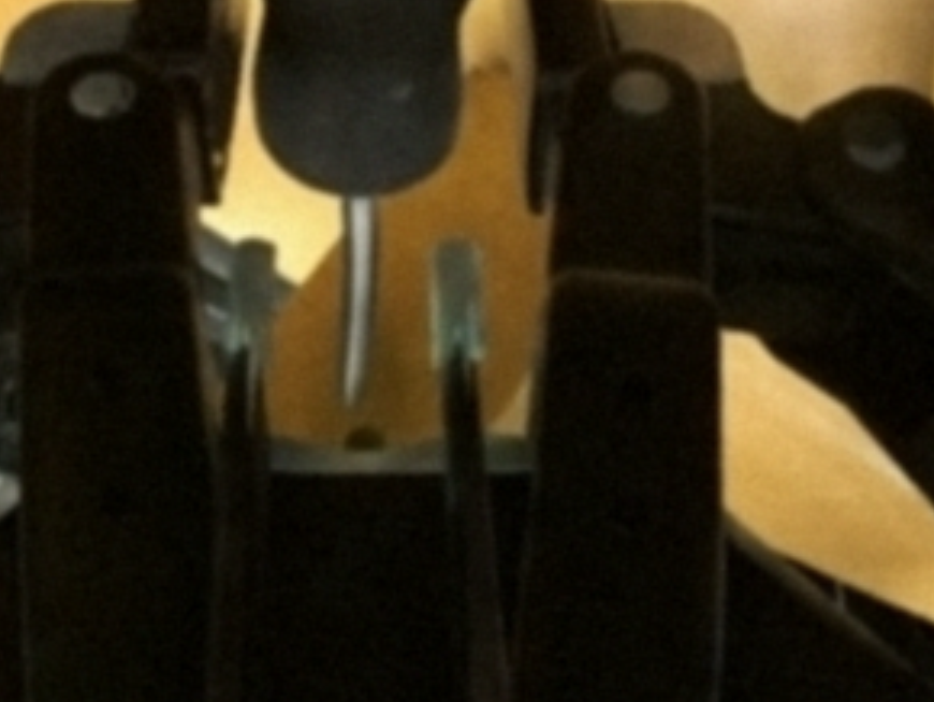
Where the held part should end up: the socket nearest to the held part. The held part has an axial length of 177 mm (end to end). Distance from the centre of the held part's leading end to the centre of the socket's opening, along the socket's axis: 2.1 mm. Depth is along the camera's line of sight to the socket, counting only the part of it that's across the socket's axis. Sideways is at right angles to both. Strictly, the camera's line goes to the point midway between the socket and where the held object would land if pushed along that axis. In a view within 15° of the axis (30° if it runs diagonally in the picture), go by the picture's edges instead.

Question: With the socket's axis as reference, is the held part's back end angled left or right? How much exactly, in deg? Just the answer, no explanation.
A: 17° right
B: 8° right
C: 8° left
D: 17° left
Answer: A
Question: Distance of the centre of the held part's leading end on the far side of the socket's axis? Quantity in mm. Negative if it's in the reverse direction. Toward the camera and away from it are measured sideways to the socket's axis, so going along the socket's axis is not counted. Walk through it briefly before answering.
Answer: Leading end at [350, 407], socket at [365, 443]
Gap along the axis ≈ 2.1 mm
Pushed straight in, it lands at [355, 413]
Its miss has a component of 30.2 px farther from the camera
Scale that way ≈ 5.34 px/mm
Offset = 30.2 / 5.34 = 5.7 mm
So: +5.7
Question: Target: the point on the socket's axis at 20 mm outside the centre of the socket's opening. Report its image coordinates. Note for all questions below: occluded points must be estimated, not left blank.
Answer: [318, 385]
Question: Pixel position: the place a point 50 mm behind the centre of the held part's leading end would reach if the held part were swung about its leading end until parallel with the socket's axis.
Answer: [221, 237]
